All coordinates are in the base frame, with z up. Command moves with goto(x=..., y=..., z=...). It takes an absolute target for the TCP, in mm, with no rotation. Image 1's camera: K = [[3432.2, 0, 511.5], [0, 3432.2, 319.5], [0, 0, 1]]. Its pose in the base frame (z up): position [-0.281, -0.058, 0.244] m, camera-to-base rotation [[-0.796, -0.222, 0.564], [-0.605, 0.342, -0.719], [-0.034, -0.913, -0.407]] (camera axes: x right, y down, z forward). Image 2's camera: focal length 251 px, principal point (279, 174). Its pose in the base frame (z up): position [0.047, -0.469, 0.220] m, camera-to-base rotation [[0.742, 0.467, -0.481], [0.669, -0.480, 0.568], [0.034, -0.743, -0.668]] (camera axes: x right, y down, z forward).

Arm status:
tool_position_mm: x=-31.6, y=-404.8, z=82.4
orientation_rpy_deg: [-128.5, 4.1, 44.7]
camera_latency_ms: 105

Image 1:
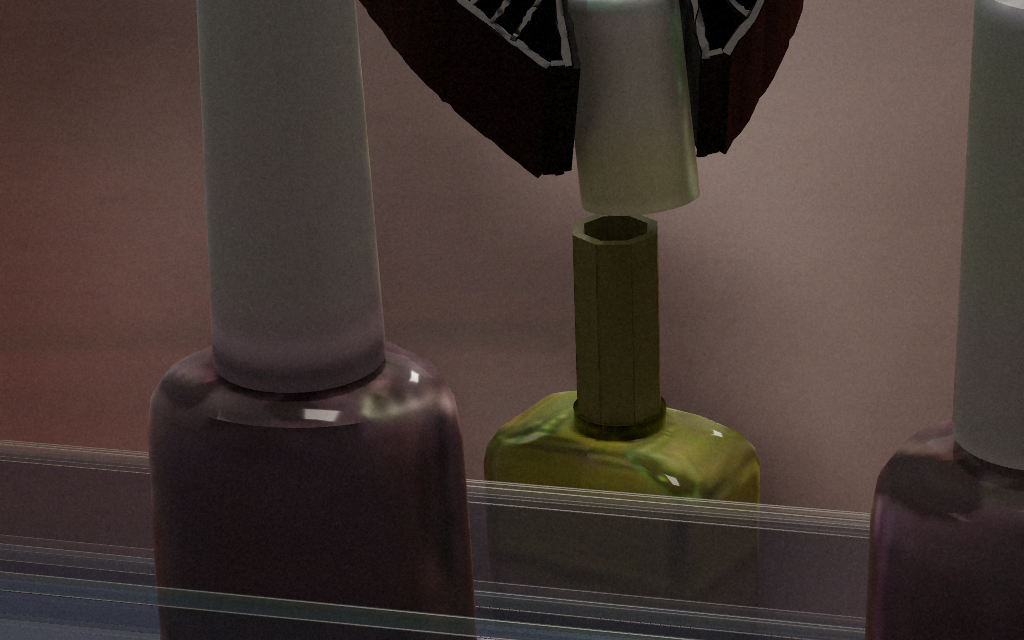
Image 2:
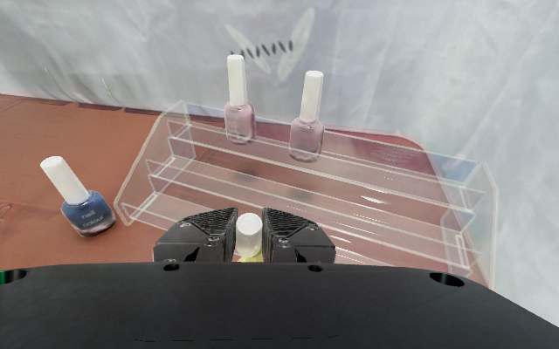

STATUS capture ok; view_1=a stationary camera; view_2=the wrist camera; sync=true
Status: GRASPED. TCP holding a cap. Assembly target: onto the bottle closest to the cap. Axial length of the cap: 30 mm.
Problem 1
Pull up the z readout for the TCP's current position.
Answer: 82.4 mm

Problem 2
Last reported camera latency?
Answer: 105 ms

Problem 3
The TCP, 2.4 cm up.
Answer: goto(x=-31.6, y=-404.8, z=106.4)

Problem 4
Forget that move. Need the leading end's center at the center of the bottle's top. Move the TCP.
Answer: goto(x=-28.9, y=-402.5, z=78.2)
